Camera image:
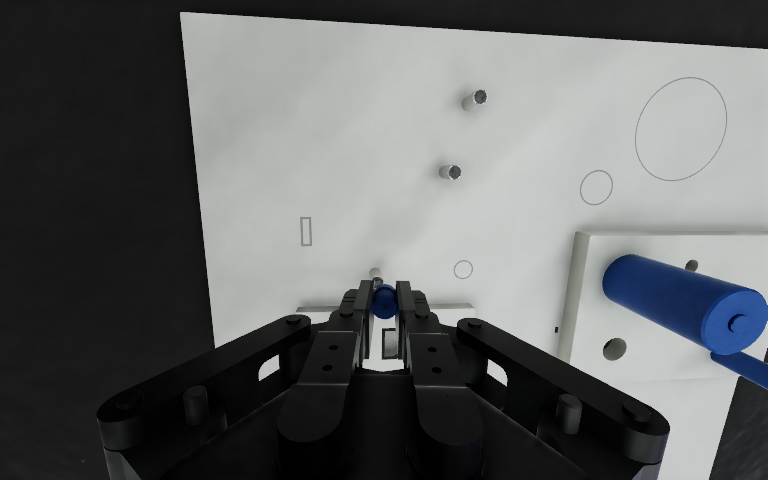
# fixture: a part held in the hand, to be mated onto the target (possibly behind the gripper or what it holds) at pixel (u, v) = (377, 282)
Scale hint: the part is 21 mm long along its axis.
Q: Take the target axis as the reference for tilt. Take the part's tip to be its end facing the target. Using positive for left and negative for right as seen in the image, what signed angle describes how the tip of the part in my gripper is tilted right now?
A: -6°
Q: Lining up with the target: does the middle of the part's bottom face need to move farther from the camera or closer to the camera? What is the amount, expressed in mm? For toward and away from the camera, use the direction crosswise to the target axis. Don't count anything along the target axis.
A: Closer, 1 mm
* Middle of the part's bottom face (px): (385, 294)
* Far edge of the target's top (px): (378, 288)
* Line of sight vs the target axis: 20°
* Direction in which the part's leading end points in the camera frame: [0.01, -0.22, 0.98]
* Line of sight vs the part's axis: 22°
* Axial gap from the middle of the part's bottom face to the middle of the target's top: 18 mm
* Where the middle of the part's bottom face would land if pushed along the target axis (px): (382, 282)
